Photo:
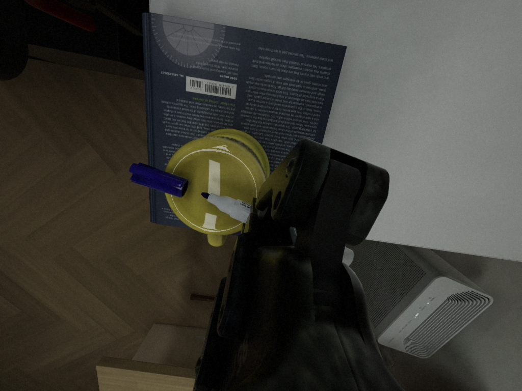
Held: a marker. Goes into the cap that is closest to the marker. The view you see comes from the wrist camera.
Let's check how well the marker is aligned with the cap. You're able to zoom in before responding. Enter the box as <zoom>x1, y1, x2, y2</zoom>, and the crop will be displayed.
<zoom>150, 140, 250, 240</zoom>
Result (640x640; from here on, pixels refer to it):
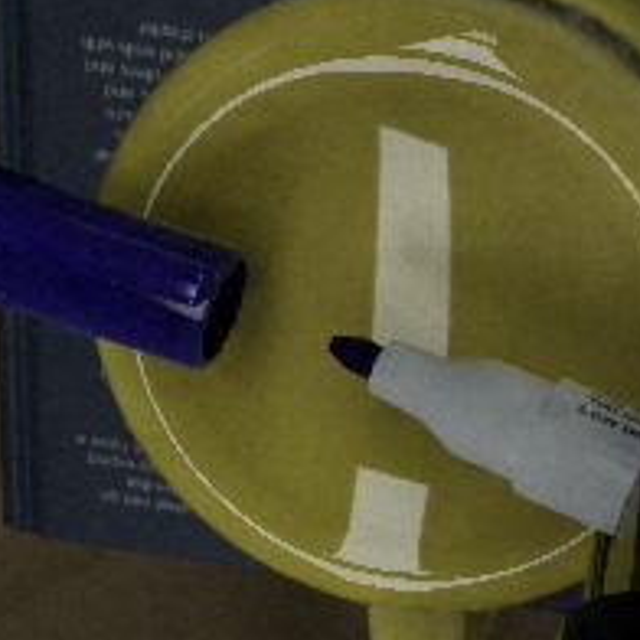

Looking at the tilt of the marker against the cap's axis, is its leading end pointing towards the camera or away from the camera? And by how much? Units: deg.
Away, 11°

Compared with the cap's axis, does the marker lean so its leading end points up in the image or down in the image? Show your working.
Leading end at (328, 342)
30 mm back along its center line: (551, 440)
If it were straight, that would be at (563, 420)
The difference has a component of 22.4 px down in the image
At about 8.2 px/mm, that's 22.4 / 8.2 = 2.7 mm
Its tail end leans asin(2.7 / 30) = 5° that way, so its leading end points up in the image
Final answer: Up
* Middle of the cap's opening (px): (224, 311)
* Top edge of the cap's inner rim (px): (242, 260)
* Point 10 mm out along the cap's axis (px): (304, 337)
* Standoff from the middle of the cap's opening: 13.2 mm
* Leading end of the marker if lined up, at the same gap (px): (329, 346)
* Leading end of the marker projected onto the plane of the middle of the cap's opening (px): (222, 306)
